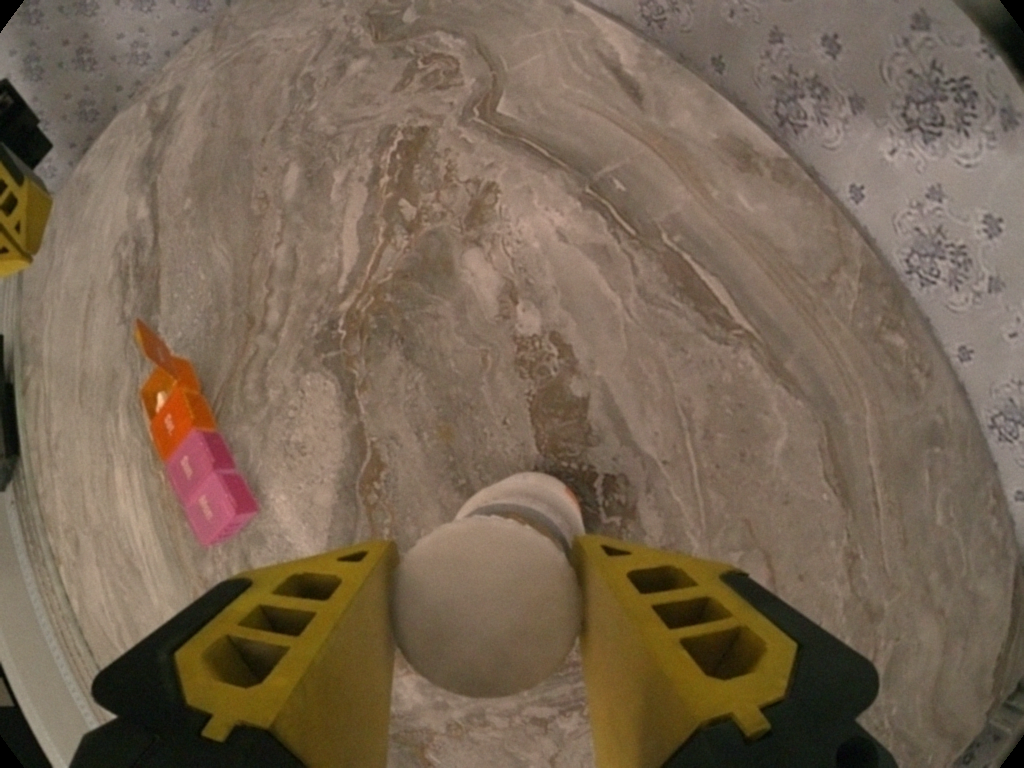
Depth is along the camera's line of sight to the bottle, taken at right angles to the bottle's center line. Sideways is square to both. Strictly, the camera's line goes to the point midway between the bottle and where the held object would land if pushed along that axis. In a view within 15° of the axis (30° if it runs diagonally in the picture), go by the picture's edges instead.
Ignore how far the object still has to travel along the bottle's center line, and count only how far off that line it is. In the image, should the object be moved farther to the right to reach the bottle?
Yes

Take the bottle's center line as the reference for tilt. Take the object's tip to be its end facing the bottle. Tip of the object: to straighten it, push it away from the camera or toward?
Toward

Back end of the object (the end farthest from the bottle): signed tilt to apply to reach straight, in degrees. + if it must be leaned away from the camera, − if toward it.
12°

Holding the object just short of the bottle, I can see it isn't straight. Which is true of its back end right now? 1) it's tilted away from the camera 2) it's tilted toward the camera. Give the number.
2

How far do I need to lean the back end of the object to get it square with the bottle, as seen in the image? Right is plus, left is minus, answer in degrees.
-5°

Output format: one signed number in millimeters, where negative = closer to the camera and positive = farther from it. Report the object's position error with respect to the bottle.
5.8
